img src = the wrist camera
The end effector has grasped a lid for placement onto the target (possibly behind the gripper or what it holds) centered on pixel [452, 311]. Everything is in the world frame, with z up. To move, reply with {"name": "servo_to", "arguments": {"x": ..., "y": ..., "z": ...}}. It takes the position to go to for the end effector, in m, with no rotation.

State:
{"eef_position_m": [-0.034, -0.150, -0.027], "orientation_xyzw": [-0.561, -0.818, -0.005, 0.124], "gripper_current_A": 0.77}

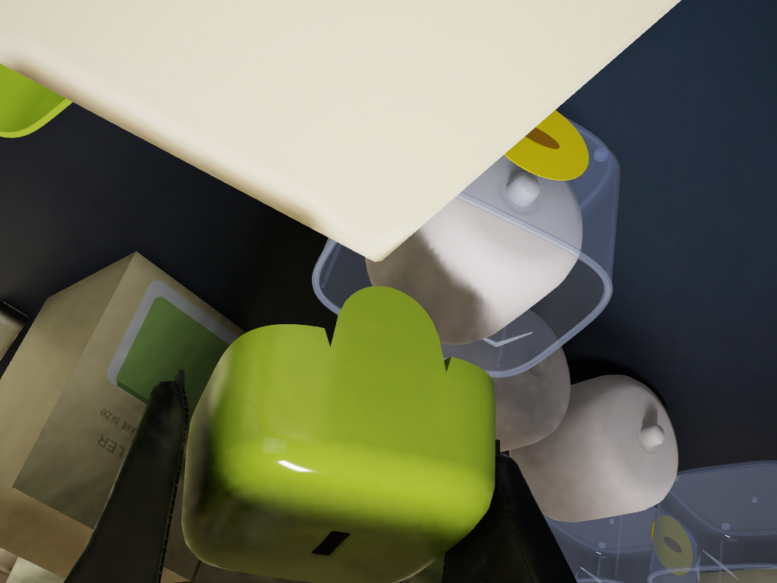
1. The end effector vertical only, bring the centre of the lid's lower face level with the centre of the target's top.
{"name": "servo_to", "arguments": {"x": -0.034, "y": -0.150, "z": -0.043}}

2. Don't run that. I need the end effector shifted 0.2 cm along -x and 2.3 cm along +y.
{"name": "servo_to", "arguments": {"x": -0.036, "y": -0.127, "z": -0.027}}
